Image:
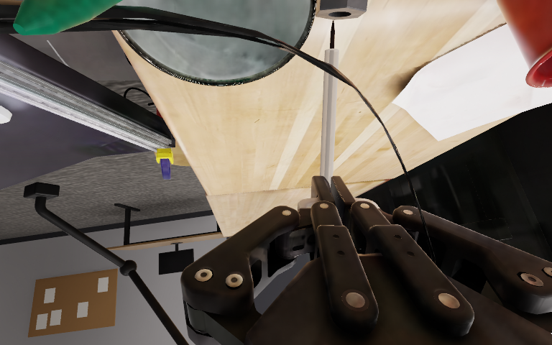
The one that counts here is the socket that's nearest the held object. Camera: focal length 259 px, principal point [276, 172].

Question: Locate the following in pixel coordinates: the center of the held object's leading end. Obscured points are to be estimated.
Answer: [333, 20]
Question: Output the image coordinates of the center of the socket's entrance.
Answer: [339, 14]
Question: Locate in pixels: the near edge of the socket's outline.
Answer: [340, 11]
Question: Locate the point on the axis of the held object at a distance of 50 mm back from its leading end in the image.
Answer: [329, 110]
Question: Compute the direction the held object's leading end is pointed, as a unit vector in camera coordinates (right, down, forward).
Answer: [0.01, -0.98, -0.18]
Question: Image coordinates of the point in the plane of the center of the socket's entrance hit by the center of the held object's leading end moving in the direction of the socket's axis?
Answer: [333, 15]
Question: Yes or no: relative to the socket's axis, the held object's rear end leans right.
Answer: yes
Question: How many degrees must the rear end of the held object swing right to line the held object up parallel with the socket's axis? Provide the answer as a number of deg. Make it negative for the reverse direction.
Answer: -3
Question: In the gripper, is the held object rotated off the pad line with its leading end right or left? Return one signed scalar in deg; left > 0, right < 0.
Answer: 0
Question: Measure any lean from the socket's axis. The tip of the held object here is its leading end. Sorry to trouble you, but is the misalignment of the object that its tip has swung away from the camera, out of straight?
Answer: Yes
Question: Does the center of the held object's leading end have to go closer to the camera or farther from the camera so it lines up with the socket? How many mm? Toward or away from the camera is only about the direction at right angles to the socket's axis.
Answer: Unclear from this view: somewhere between 11.0 mm closer and 1.0 mm closer. A closer look or another angle would help.
